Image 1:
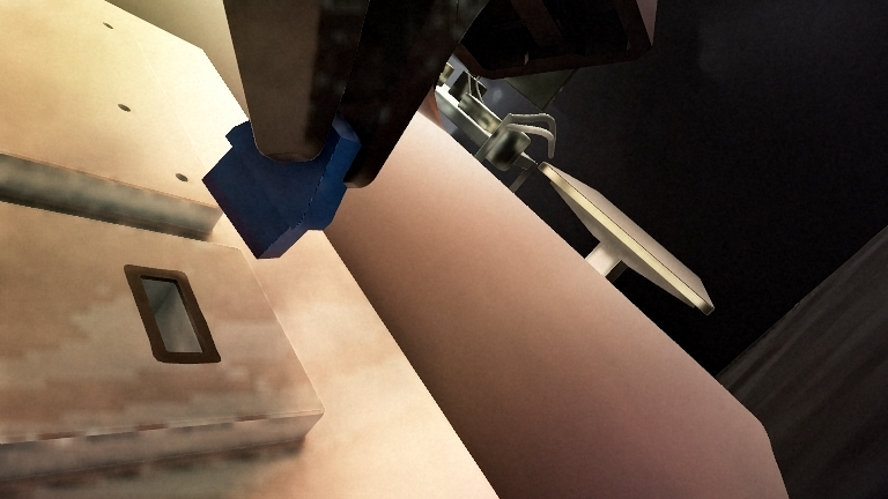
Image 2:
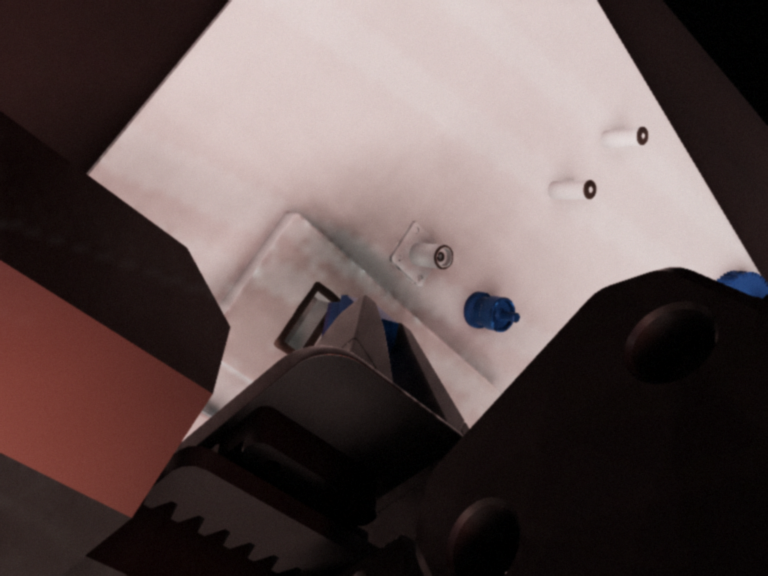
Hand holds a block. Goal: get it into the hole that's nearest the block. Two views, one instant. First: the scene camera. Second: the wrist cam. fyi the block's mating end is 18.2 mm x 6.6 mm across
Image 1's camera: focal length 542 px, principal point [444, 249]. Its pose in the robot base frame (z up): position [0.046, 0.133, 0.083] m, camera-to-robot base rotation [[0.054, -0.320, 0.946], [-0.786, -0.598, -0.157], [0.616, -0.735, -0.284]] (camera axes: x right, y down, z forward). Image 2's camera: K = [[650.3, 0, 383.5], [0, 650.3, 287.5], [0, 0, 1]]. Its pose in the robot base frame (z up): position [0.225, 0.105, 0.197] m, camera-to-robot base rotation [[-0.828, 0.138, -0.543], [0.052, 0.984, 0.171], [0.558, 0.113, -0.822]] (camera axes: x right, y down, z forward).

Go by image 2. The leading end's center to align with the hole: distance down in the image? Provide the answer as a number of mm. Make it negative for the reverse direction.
-2
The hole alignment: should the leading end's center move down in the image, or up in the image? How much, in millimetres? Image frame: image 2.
2 mm up
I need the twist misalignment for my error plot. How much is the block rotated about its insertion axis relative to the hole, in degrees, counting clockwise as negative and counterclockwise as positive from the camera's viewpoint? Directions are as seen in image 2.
20°
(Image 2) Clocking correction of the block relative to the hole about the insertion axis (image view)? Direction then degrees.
CW 20 deg
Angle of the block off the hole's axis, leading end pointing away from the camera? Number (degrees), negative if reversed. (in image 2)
+4
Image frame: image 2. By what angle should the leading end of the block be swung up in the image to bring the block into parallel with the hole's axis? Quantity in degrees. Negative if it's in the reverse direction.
+8
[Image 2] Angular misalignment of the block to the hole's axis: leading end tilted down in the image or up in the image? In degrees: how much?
8° down
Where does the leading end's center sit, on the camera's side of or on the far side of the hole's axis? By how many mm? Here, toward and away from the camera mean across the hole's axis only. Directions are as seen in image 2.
4 mm to the camera's side
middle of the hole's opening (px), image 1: [172, 312]
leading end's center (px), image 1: [240, 219]
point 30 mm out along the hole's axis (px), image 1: [256, 188]
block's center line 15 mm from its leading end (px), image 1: [295, 163]
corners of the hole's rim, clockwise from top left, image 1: [138, 274], [177, 279], [207, 352], [166, 352]
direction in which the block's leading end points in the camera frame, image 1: [-0.73, 0.63, 0.26]
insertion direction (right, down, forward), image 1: [-0.62, 0.74, 0.28]
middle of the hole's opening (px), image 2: [309, 322]
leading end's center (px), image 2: [332, 335]
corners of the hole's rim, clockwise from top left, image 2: [317, 290], [333, 303], [300, 353], [283, 341]
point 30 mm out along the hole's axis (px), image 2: [359, 338]
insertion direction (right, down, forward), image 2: [-0.56, -0.11, 0.82]
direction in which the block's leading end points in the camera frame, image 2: [-0.54, 0.04, 0.84]
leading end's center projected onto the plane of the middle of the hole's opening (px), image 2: [298, 323]
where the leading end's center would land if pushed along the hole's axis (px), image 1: [183, 304]
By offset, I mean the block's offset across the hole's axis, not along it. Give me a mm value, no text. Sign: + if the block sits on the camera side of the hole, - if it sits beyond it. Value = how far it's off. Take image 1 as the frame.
-4
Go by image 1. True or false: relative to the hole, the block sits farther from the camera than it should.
True
